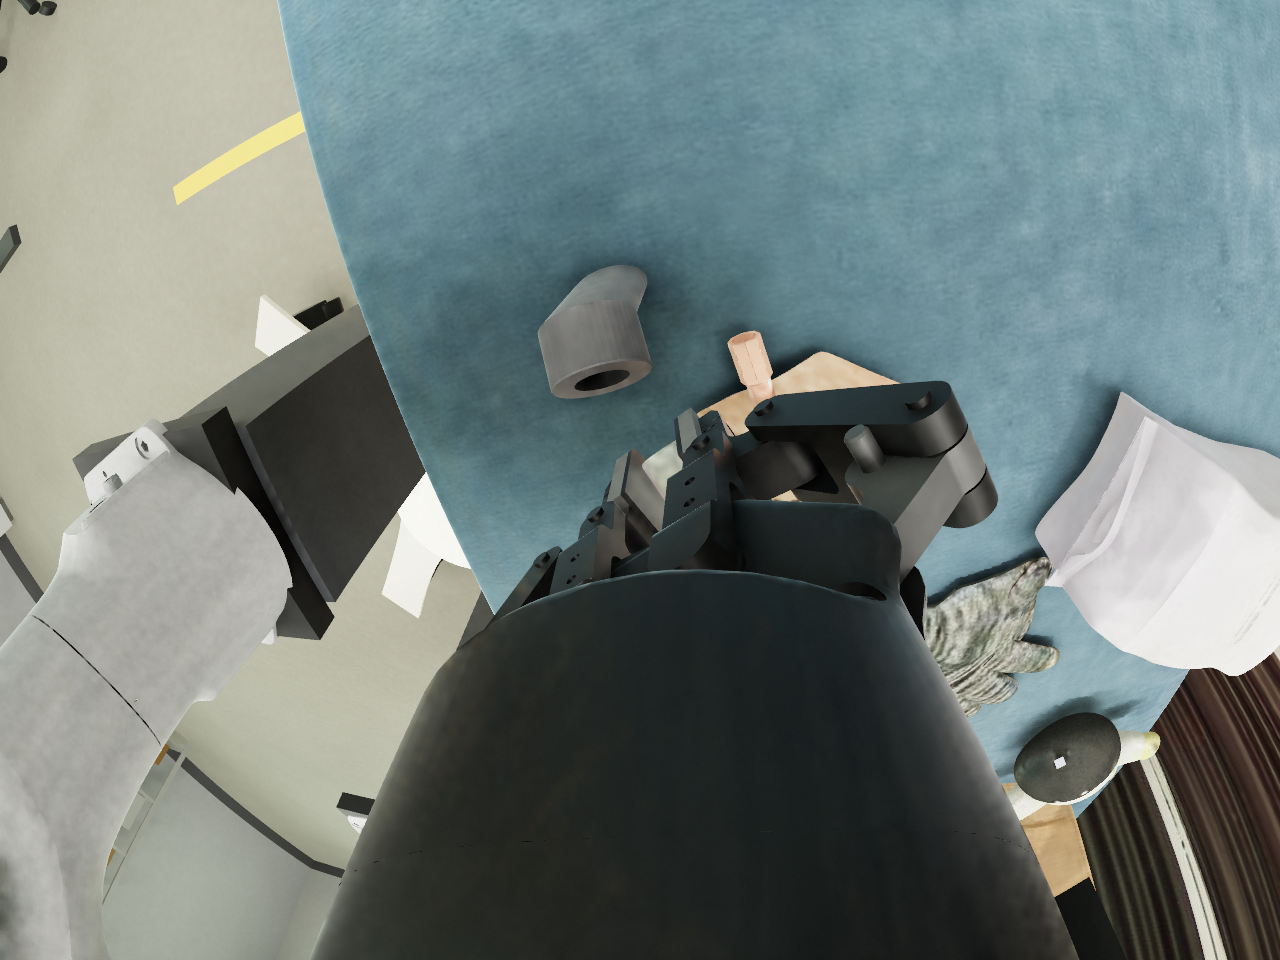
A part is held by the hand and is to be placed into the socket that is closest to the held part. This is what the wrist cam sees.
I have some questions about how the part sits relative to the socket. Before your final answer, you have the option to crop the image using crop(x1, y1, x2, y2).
crop(530, 310, 720, 500)
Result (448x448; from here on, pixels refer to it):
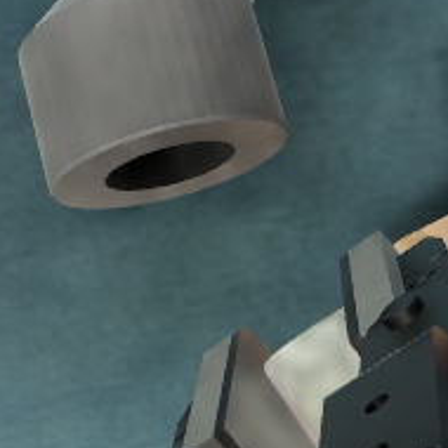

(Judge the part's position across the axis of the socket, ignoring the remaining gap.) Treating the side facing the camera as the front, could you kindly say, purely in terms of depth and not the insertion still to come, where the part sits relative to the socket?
Behind it

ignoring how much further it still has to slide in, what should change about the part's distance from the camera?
make it closer

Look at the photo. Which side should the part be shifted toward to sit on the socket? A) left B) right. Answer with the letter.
A

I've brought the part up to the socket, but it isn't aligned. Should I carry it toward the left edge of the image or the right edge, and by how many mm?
The left edge, 13.1 mm
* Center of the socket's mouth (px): (170, 166)
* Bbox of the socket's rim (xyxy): [104, 141, 235, 190]
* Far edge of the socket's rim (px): (177, 183)
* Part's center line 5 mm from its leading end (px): (334, 360)
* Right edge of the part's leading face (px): (366, 295)
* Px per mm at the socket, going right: 7.3
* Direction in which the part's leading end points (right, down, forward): [-0.55, -0.83, 0.05]
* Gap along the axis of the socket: 26.1 mm
